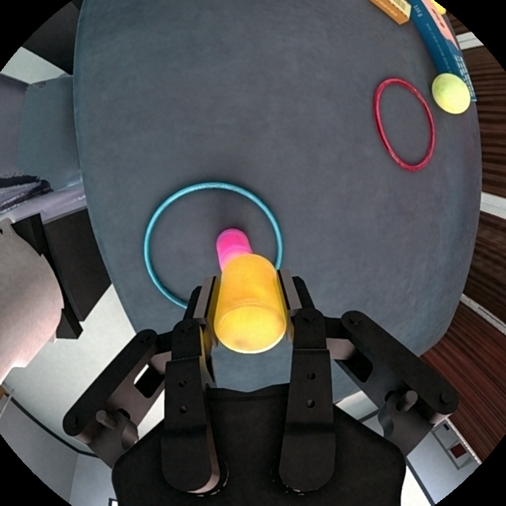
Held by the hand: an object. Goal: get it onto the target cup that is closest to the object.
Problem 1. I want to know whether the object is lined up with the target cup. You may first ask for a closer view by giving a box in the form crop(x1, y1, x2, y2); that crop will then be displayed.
crop(170, 200, 300, 330)
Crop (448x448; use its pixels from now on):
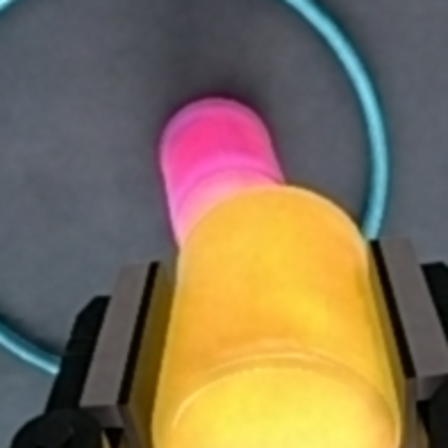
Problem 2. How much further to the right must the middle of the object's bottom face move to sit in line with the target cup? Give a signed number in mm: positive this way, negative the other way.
-4.4
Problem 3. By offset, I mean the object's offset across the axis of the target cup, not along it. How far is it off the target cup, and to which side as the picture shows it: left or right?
4.4 mm to the right
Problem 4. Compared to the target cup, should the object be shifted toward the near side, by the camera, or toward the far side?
Toward the far side, 1.0 mm.
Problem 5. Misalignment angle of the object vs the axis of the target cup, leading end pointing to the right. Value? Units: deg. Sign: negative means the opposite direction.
8.5
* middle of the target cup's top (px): [236, 226]
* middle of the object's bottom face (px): [273, 274]
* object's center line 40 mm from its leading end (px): [275, 400]
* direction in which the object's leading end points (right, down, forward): [-0.02, -0.36, 0.93]
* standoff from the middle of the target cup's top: 28.4 mm
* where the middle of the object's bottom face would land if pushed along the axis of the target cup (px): [253, 217]
